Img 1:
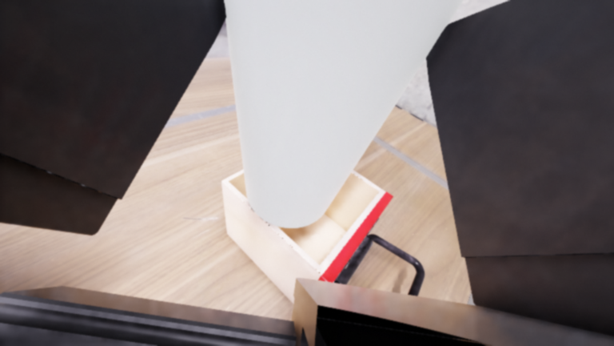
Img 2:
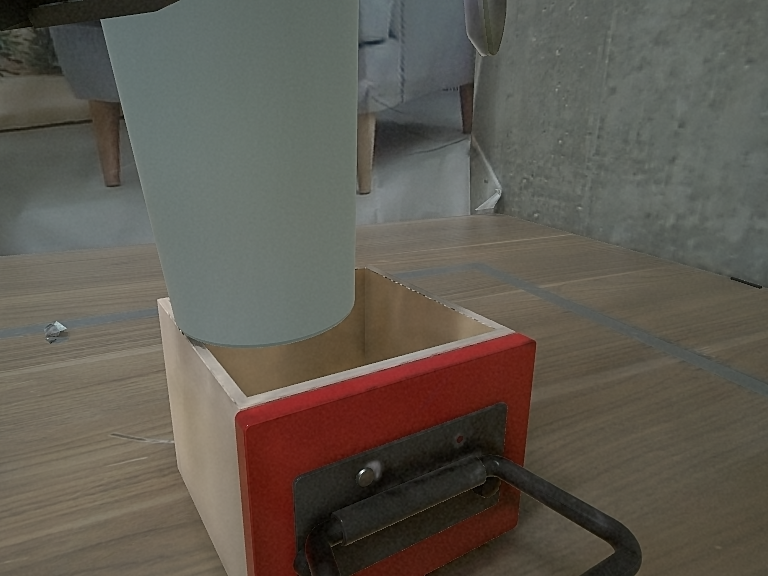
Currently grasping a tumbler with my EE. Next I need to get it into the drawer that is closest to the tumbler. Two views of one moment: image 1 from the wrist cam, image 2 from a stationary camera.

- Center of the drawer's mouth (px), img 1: (309, 186)
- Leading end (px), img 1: (289, 190)
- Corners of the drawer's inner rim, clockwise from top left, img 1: (227, 181), (303, 139), (379, 191), (319, 266)
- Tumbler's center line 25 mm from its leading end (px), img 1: (293, 172)
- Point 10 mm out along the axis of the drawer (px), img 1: (311, 179)
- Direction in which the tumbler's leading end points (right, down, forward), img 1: [-0.20, 0.63, 0.75]
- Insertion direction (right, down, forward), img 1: [-0.21, 0.70, 0.69]
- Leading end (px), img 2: (267, 307)
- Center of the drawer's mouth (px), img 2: (322, 314)
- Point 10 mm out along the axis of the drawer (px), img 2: (322, 292)
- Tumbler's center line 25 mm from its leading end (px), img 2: (261, 249)
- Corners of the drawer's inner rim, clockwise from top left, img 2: (167, 299), (365, 267), (498, 331), (246, 399)
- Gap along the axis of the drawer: 5.3 mm
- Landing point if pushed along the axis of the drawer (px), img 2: (267, 319)
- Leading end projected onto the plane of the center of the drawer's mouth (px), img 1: (288, 194)
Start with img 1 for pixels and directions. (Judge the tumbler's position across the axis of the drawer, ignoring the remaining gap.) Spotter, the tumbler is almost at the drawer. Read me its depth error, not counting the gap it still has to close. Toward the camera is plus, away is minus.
+15.7 mm
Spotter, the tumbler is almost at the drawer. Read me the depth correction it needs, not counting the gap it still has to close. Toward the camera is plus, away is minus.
-15.7 mm
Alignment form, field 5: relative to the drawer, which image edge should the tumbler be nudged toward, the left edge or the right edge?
Right edge
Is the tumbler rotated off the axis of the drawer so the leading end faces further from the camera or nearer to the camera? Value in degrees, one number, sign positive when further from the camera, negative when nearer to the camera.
5
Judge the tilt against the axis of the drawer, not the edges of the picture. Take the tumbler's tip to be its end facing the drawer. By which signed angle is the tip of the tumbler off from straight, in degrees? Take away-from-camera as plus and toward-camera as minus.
+5°
